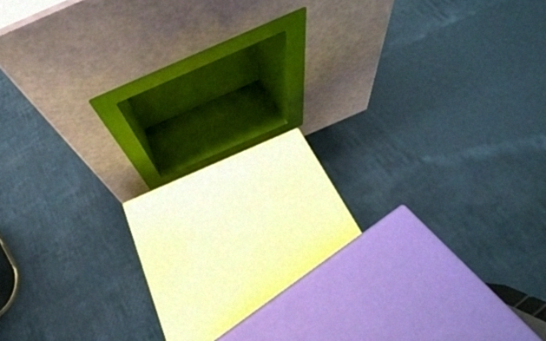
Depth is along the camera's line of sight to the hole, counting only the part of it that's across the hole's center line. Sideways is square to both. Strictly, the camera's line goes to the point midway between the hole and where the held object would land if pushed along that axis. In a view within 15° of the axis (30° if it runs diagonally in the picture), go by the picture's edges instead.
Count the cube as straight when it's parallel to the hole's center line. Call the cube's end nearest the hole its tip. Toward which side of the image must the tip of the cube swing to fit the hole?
Right
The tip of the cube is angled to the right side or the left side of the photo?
It is angled to the left side.
